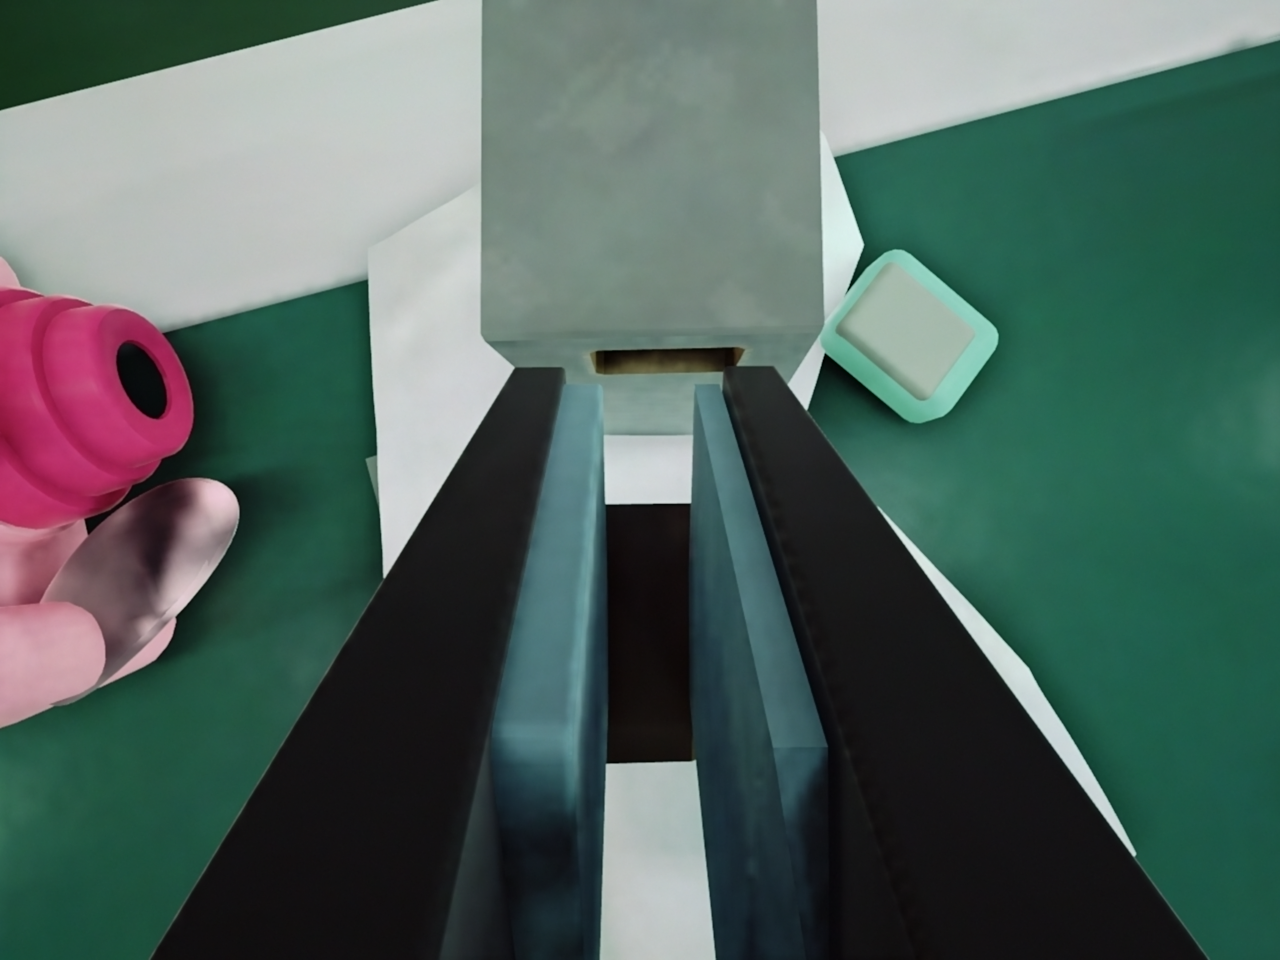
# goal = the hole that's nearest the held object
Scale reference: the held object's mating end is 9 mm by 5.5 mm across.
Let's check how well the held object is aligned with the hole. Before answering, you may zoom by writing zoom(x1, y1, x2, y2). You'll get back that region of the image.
zoom(230, 200, 920, 890)
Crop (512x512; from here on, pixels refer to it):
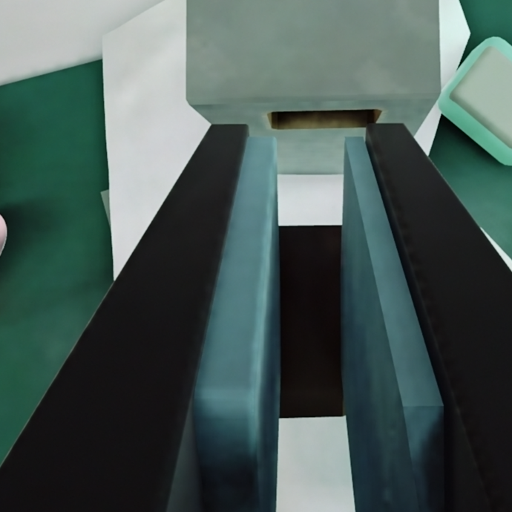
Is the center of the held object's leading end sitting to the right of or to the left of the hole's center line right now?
left
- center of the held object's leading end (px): (308, 225)
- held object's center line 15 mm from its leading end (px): (309, 346)
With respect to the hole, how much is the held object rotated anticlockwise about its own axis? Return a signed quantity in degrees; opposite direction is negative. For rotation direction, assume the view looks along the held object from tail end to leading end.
-7
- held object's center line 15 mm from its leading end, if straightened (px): (309, 346)
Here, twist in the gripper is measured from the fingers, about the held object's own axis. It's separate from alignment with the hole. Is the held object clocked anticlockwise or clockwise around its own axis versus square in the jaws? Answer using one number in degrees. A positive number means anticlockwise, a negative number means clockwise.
-2
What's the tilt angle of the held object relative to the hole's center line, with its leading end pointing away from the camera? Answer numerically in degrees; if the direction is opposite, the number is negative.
-1
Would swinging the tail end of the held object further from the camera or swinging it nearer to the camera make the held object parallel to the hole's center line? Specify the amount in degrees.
1 degree nearer
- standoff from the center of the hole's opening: 13 mm
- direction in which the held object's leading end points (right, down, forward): [-0.01, -1.00, 0.04]
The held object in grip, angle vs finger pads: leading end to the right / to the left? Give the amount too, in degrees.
0 degrees
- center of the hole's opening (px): (323, 120)
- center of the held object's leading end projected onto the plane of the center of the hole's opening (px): (307, 119)
